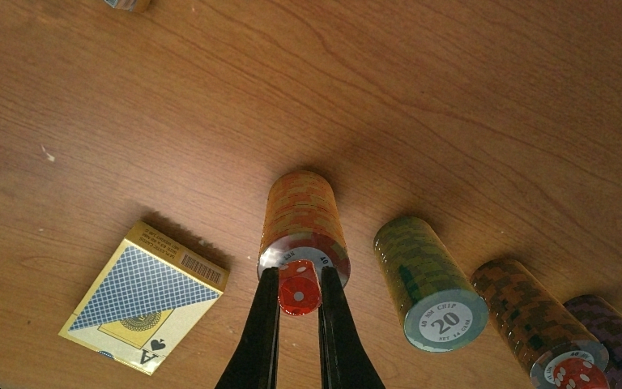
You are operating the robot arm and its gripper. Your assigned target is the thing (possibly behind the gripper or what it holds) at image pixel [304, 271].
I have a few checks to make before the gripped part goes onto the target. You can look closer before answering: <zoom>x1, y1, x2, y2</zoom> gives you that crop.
<zoom>170, 150, 380, 360</zoom>
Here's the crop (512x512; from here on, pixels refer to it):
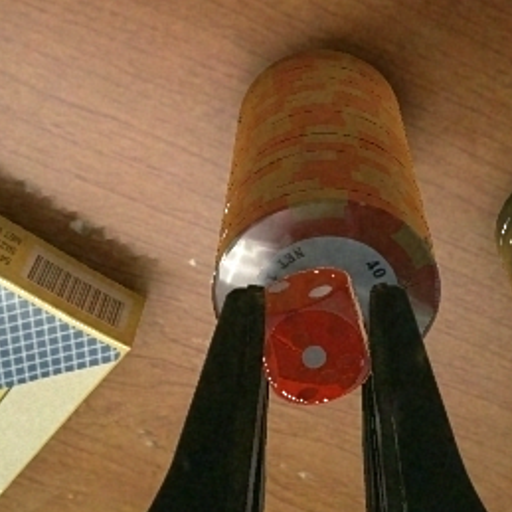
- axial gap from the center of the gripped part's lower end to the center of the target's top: 0.0040 m
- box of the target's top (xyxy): [211, 198, 440, 384]
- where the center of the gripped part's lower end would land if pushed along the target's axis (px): (312, 298)
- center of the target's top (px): (327, 297)
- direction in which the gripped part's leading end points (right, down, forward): [-0.05, -0.18, 0.98]
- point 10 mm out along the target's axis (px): (328, 335)
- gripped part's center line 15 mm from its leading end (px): (314, 354)

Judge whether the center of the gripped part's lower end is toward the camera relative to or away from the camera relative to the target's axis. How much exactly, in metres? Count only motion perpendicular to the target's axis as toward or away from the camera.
away, 0.0002 m
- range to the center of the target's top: 14.9 cm

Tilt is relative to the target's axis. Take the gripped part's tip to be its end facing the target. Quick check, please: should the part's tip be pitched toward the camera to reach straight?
Yes
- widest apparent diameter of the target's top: 229 px
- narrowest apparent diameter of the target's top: 186 px
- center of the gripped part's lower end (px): (312, 313)
